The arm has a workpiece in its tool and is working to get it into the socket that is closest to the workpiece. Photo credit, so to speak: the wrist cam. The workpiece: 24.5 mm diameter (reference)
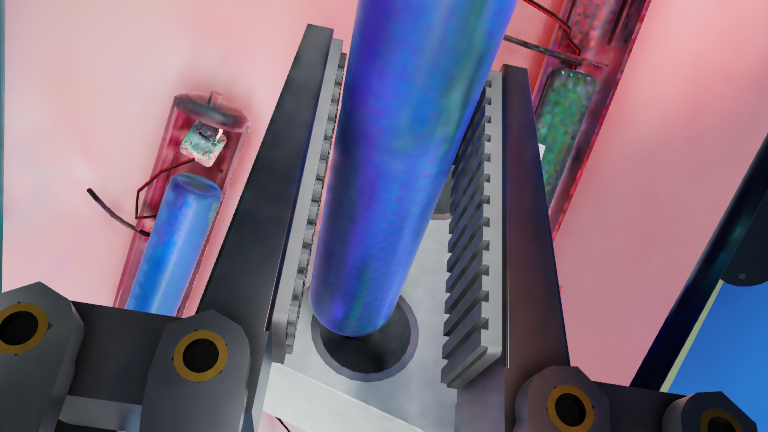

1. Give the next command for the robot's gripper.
Tilt the workpiece's back end 4 degrees toward the viewer, pivoting on its leading end. Move the workpiece 6.6 mm to the right and 5.3 mm toward the viewer. Then slide it straight in.
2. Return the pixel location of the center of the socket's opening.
[365, 328]
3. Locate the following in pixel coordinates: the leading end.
[351, 301]
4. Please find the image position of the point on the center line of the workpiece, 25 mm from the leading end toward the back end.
[365, 251]
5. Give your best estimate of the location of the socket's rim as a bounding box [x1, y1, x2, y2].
[319, 286, 411, 373]
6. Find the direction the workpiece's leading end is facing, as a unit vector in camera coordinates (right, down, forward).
[-0.19, 0.62, 0.76]
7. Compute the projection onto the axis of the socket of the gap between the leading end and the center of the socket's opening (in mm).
2.2
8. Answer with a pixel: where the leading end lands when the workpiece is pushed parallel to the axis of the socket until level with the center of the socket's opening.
[350, 304]
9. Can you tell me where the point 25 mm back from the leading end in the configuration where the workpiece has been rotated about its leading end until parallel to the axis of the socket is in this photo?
[365, 257]
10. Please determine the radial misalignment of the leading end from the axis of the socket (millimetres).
8.4
